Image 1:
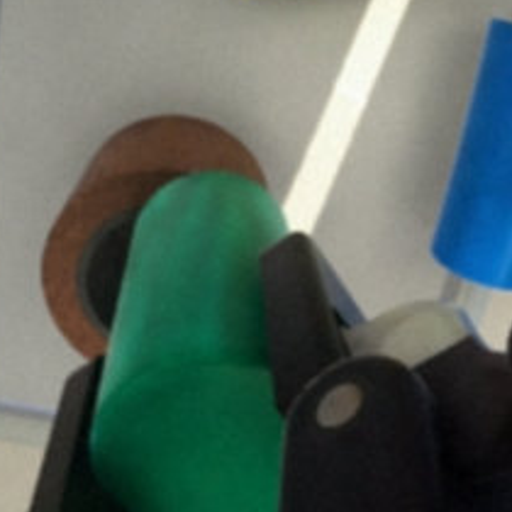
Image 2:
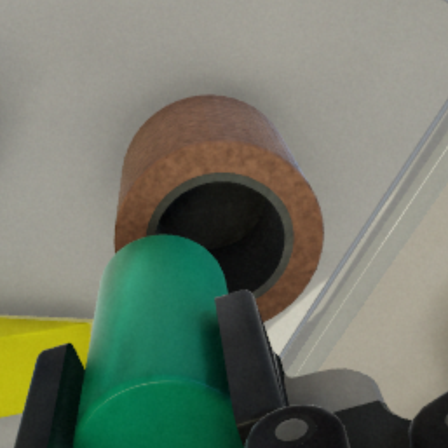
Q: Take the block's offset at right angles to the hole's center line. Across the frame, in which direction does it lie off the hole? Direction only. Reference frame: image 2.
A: left
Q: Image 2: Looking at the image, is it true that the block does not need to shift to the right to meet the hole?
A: No
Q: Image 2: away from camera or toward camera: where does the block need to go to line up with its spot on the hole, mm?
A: toward camera, 6.9 mm
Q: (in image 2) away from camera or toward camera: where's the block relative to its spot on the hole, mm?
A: away from camera, 6.9 mm
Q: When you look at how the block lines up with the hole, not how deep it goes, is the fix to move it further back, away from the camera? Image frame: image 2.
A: No
